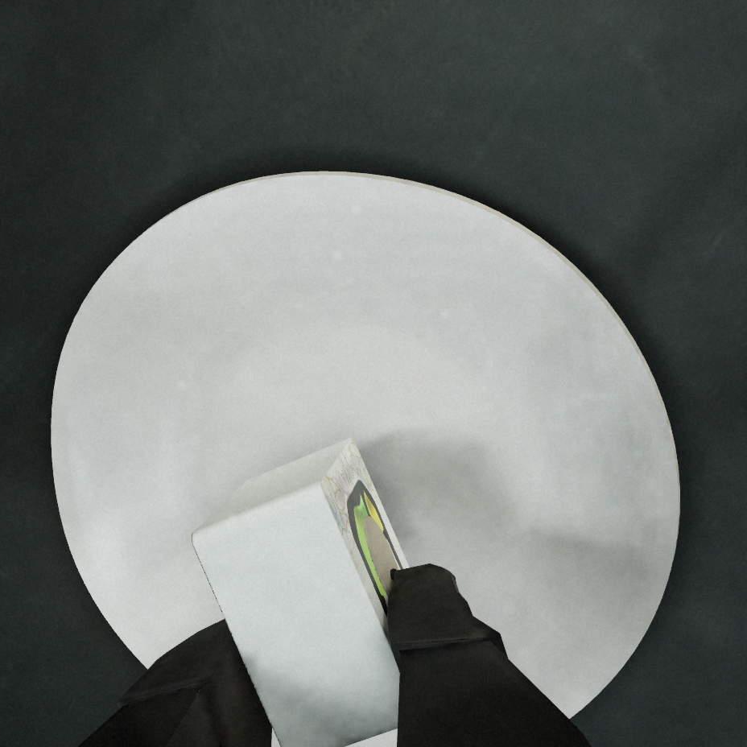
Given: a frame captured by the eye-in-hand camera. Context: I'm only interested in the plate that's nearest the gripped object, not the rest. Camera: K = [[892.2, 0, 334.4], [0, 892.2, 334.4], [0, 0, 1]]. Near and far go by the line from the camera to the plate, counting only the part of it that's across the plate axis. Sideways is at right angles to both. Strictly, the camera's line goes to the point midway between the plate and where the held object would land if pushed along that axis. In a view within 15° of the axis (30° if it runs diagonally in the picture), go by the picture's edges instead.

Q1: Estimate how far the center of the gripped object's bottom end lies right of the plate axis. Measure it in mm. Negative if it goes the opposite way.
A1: 6

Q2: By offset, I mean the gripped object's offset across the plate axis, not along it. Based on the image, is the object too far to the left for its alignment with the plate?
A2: No

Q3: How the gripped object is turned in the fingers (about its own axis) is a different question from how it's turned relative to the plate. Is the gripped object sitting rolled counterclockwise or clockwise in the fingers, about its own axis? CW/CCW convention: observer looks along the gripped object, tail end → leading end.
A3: counterclockwise

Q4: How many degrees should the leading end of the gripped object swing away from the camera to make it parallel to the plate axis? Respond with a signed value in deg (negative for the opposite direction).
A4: -11

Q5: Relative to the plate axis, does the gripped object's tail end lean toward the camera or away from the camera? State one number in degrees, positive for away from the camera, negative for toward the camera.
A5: -11

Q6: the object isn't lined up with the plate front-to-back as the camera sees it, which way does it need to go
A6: forward, toward the camera

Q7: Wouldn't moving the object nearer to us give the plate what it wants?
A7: Yes
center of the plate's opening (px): (335, 495)
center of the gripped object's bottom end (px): (340, 549)
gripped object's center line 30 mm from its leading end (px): (313, 610)
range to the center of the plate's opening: 17.2 cm
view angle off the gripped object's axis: 19°
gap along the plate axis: 5 mm
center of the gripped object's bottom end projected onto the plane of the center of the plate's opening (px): (347, 537)
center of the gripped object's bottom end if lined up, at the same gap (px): (328, 507)
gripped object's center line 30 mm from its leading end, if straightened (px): (294, 640)
